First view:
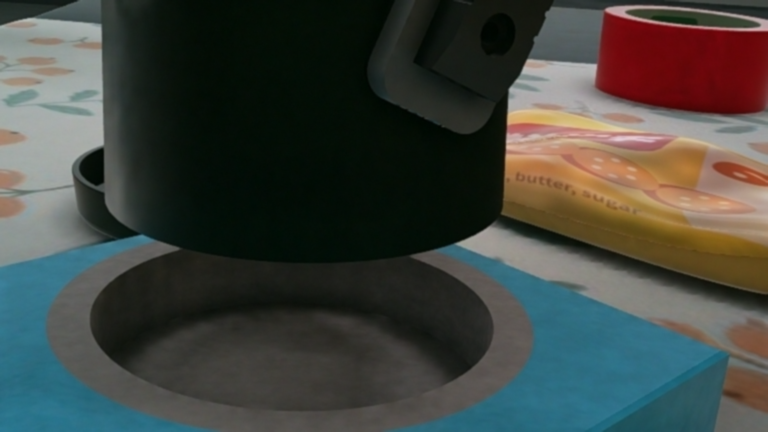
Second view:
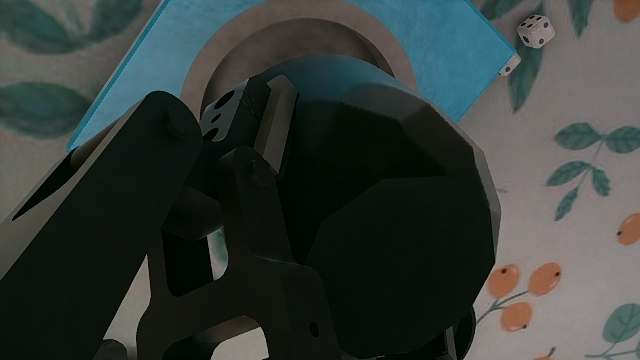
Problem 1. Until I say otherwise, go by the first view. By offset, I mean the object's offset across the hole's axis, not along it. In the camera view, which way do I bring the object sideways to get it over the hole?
To the left
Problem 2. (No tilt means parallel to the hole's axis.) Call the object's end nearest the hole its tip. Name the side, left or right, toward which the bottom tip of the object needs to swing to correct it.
left
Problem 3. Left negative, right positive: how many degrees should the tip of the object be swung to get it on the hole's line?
-2°
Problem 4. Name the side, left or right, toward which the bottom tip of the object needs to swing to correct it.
left
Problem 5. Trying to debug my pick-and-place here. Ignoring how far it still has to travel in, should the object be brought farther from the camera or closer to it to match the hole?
Closer
